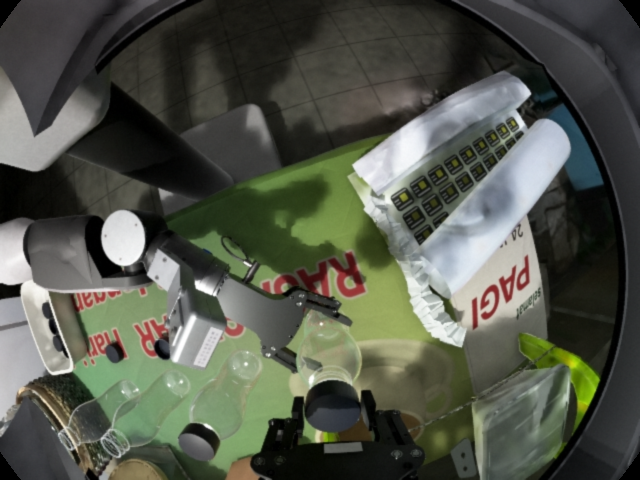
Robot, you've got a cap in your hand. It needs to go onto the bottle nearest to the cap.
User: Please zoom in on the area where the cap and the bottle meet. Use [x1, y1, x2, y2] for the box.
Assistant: [280, 350, 380, 450]
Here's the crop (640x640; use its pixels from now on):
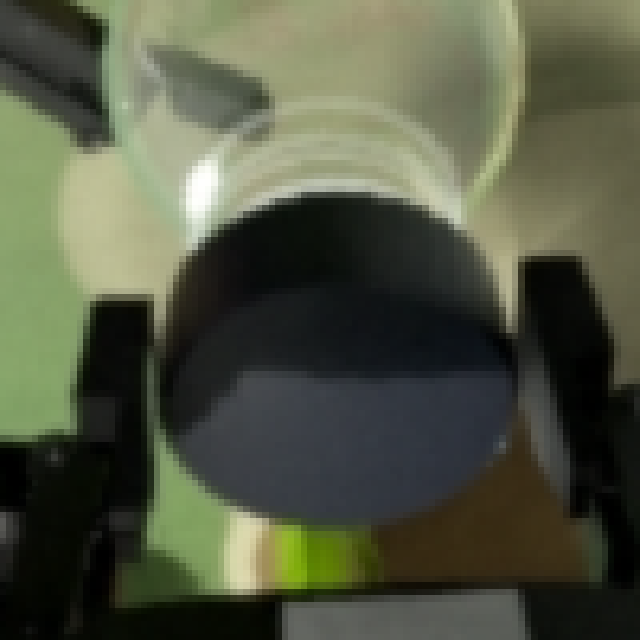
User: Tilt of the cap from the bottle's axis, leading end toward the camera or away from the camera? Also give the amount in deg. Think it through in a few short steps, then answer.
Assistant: If it were straight, the cap would be seen about 34° from end-on
It's seen about 39° from end-on
Its tail end leans 39 - 34 = 5° away from the camera, so its leading end points toward the camera
Answer: toward, 5°
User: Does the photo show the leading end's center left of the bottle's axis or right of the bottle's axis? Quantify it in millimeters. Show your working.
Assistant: Leading end at (333, 322), bottle at (332, 295)
Gap along the axis ≈ 6.6 mm
Pushed straight on, it lands at (330, 294)
Its miss has a component of 2.1 px left
Scale that way ≈ 8.21 px/mm
Offset = 2.1 / 8.21 = 0.3 mm
Answer: left, 0.3 mm
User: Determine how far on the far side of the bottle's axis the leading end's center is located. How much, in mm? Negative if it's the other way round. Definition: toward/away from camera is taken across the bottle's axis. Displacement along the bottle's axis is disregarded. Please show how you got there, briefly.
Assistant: Leading end at (333, 322), bottle at (332, 295)
Gap along the axis ≈ 6.6 mm
Pushed straight on, it lands at (330, 294)
Its miss has a component of 1.3 px toward the camera
Scale that way ≈ 6.5 px/mm
Offset = 1.3 / 6.5 = 0.2 mm
Answer: -0.2
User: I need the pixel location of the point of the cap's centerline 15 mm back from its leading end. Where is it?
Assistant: (339, 400)
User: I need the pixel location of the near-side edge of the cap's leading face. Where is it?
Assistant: (320, 190)
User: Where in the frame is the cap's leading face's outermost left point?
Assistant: (163, 334)
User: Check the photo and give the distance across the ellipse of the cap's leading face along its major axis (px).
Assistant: 339 px
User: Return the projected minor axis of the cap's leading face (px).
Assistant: 248 px
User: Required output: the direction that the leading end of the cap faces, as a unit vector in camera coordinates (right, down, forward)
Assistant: [-0.01, -0.06, 1.00]
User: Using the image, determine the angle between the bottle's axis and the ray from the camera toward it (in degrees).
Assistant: 33°
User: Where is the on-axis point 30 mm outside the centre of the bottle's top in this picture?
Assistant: (346, 436)
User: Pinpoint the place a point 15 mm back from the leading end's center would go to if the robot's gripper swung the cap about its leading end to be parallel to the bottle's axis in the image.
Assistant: (340, 392)
